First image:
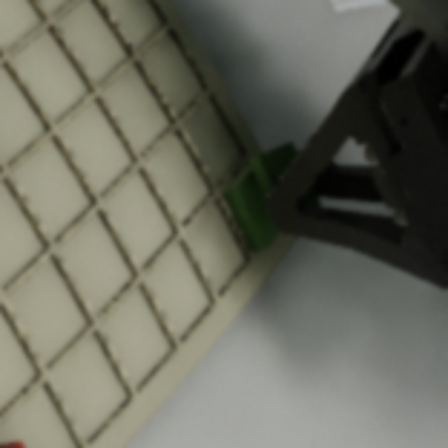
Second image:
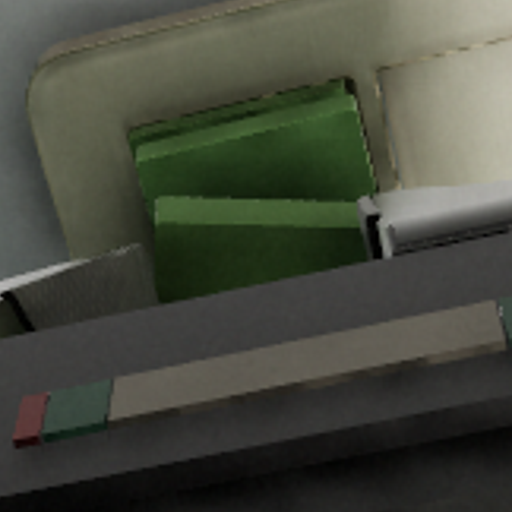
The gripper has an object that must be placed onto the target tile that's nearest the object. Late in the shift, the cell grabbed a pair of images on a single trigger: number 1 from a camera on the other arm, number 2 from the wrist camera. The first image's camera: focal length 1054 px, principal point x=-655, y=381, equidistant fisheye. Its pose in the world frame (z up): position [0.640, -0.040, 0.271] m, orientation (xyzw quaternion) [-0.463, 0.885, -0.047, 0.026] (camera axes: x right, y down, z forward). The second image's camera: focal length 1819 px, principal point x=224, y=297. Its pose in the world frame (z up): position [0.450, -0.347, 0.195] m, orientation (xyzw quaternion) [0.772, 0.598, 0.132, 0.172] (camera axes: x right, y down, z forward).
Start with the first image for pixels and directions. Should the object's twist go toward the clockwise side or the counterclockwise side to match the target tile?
counterclockwise
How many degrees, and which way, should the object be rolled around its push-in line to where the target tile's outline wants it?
17° counterclockwise.
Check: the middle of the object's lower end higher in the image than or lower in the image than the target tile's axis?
Higher
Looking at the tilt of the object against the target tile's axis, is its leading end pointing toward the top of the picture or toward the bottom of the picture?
Down
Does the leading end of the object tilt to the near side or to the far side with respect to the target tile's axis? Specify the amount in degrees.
1 deg to the far side
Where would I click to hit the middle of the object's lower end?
x=281, y=185
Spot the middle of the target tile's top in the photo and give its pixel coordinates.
x=266, y=201
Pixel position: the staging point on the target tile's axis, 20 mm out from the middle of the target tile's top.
x=303, y=187
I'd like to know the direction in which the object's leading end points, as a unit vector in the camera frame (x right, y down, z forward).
[0.06, 0.23, 0.97]
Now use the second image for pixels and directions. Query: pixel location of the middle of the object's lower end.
x=269, y=299
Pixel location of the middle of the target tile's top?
x=271, y=236
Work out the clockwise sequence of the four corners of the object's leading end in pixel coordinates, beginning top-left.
x=155, y=195, x=395, y=202, x=376, y=395, x=152, y=390
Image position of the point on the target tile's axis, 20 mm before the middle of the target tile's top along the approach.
x=276, y=313
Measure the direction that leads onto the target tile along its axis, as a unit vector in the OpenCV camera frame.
[0.00, -0.42, 0.91]
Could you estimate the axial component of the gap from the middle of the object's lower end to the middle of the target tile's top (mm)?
9.7
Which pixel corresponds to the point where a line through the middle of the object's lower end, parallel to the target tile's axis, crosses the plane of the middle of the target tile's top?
x=268, y=262
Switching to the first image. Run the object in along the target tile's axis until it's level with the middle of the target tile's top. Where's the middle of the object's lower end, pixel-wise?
x=263, y=192
